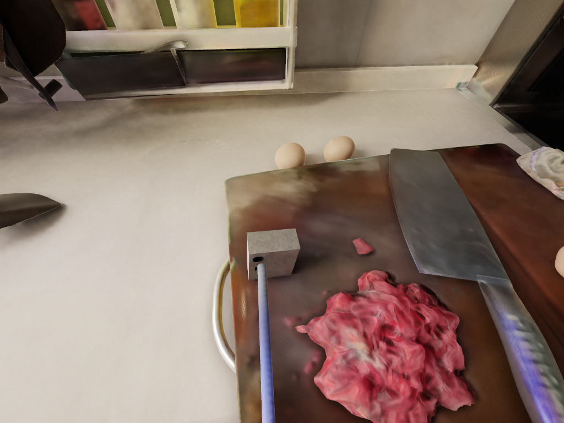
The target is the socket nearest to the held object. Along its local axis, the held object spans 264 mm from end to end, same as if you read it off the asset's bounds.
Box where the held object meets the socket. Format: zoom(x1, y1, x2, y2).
zoom(220, 230, 320, 330)
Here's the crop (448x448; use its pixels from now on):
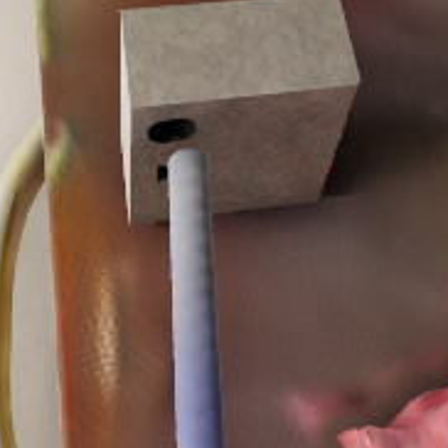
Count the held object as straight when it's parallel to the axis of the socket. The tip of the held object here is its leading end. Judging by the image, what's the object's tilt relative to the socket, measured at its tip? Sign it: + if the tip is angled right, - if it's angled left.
4.5°
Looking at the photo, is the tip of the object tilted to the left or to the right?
To the right.
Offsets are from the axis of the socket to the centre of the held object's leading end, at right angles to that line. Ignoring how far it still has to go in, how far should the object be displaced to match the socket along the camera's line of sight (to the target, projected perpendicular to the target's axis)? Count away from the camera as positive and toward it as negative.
+1.7 mm
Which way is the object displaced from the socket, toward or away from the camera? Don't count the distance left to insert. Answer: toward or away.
toward
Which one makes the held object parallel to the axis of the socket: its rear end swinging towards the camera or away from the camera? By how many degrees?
Away, 7.8°
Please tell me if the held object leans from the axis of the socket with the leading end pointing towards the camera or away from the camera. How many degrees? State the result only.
Away, 7.8°
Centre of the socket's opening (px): [171, 130]
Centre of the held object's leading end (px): [188, 156]
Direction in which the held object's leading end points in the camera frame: [-0.10, -0.69, 0.71]
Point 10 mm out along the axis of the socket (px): [178, 182]
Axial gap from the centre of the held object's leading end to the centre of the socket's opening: 6.3 mm
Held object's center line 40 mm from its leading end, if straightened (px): [220, 398]
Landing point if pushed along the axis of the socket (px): [183, 124]
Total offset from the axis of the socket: 2.8 mm
